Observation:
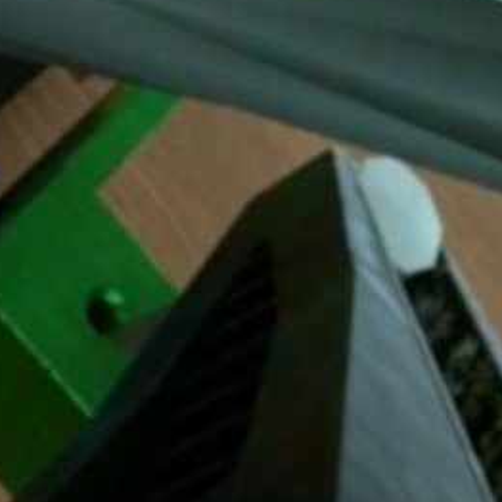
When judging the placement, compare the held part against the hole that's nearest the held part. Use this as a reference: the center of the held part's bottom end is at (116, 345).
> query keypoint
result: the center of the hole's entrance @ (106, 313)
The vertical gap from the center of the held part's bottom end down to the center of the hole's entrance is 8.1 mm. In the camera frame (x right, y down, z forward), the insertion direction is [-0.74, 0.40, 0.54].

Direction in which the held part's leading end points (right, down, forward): [-0.73, 0.40, 0.56]
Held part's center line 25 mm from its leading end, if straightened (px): (237, 289)
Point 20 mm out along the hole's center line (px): (194, 269)
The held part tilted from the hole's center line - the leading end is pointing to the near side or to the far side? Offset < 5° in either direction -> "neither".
neither
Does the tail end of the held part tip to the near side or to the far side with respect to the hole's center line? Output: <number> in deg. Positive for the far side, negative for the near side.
-1
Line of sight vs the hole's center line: 42°
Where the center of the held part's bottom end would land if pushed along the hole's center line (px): (81, 362)
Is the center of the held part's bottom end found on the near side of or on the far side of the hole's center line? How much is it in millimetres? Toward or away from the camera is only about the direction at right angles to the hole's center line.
8 mm to the near side
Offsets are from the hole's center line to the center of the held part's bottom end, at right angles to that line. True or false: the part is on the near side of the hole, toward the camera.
True
